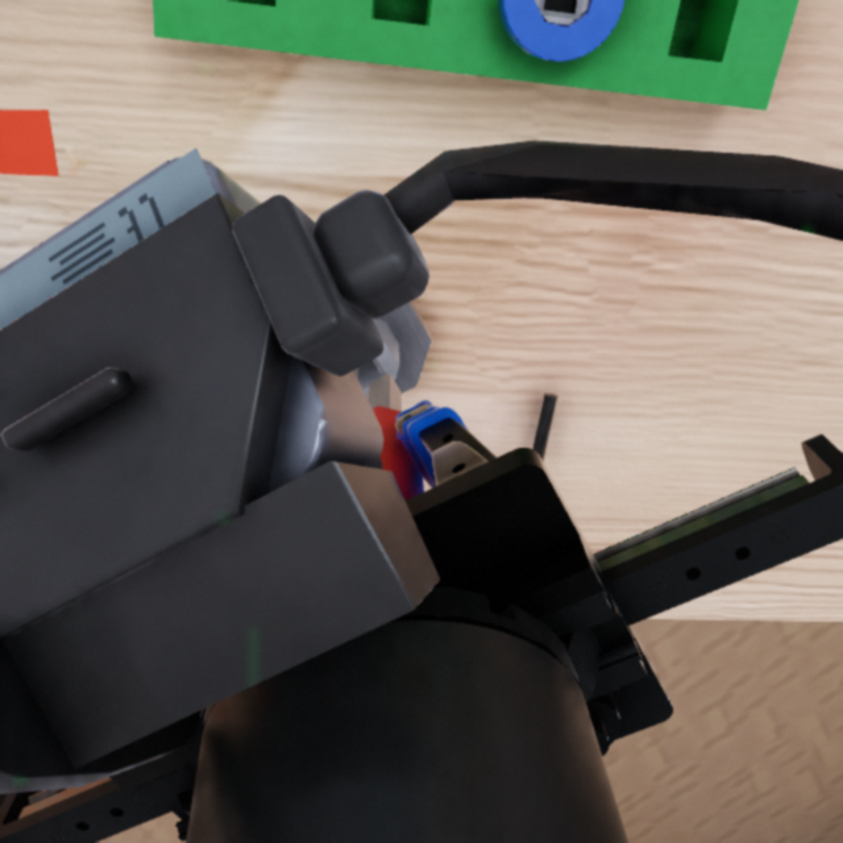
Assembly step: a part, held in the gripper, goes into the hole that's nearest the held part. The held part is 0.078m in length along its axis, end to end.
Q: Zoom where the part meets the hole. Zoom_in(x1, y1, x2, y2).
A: zoom_in(310, 290, 470, 450)
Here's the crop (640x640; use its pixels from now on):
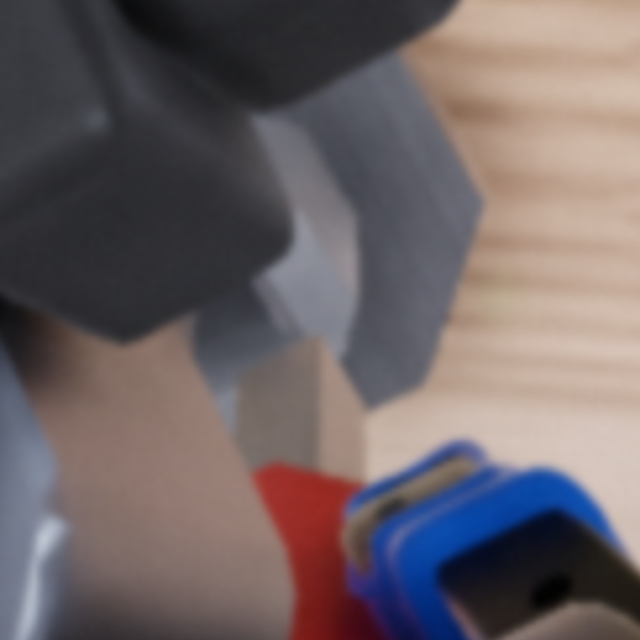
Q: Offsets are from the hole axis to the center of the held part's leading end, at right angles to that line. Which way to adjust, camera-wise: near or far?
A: Far.
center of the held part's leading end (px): (301, 381)
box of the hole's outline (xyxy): [110, 231, 303, 406]
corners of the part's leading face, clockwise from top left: (240, 366), (318, 325), (362, 396), (285, 436)
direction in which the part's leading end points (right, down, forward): [-0.03, -0.46, 0.89]
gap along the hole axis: 1.9 cm
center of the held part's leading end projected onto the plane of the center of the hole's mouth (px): (304, 289)
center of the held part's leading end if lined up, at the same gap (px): (198, 413)
